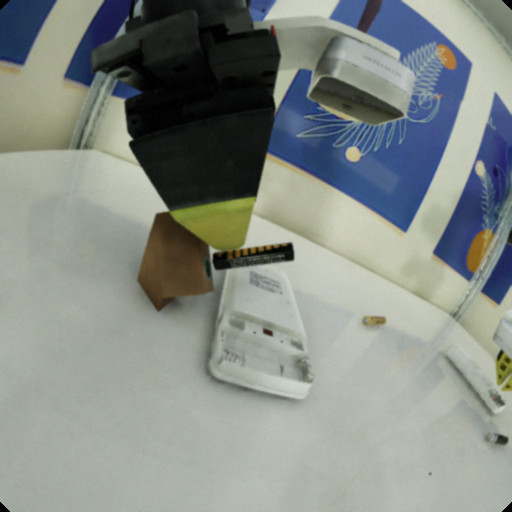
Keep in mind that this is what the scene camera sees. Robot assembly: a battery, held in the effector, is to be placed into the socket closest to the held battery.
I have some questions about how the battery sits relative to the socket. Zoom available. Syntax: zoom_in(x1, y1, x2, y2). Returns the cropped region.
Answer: zoom_in(170, 210, 280, 320)
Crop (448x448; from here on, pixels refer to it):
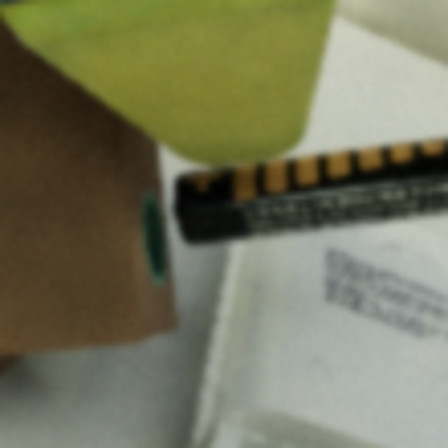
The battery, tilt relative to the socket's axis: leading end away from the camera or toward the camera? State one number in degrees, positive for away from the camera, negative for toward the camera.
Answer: 3.9
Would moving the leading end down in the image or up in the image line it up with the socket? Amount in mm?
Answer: down, 3.3 mm
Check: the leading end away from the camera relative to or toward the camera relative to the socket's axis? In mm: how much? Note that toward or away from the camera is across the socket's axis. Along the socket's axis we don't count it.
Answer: Unclear from this view: probably between 5.0 mm toward and 6.0 mm away. A closer look or another angle would help.
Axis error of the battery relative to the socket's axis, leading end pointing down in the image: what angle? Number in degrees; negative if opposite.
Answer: 0.5
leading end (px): (175, 211)
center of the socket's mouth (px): (154, 238)
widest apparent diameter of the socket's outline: 80 px
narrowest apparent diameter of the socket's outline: 18 px
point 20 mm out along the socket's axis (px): (297, 221)
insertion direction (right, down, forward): [-0.99, 0.12, 0.02]
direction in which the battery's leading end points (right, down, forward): [-0.99, 0.13, 0.09]
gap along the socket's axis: 3.6 mm
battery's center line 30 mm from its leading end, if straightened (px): (394, 184)
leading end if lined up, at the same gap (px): (179, 235)
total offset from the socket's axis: 3.5 mm
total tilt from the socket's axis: 3.9°
